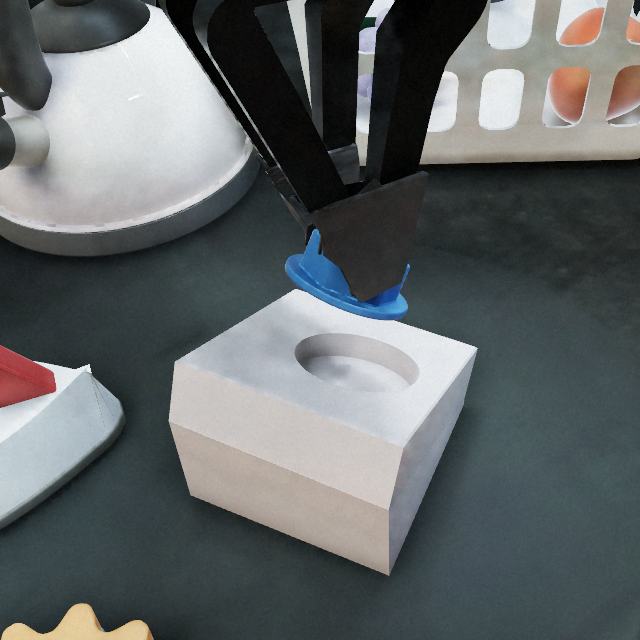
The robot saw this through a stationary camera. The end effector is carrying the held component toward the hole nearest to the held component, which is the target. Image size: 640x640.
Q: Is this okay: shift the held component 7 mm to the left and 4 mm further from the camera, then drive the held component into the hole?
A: Not yet. That move goes the wrong way. Tilt the held component's tail end 11.3° to the left and 3.4° nearer to the camera, pivoting on its leading end. Move the held component 7 mm to the right and 4 mm further from the camera. Then guide it straight in.

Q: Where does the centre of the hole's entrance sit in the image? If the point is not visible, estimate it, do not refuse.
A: (357, 360)

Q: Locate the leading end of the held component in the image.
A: (344, 290)

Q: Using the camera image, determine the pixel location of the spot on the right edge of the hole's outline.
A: (419, 373)

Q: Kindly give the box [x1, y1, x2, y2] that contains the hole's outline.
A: [294, 333, 419, 392]

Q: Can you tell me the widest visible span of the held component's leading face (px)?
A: 130

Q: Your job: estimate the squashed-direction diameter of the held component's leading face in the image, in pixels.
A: 38

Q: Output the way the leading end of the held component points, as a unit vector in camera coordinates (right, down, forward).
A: [-0.36, 0.87, 0.33]

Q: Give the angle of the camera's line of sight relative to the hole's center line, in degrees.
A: 64.8

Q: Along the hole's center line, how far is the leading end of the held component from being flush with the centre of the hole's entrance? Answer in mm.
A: 21 mm

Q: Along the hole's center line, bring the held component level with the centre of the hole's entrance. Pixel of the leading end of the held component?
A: (331, 362)

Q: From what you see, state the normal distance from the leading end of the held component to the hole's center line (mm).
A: 8

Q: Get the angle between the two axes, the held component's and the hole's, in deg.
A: 11.8
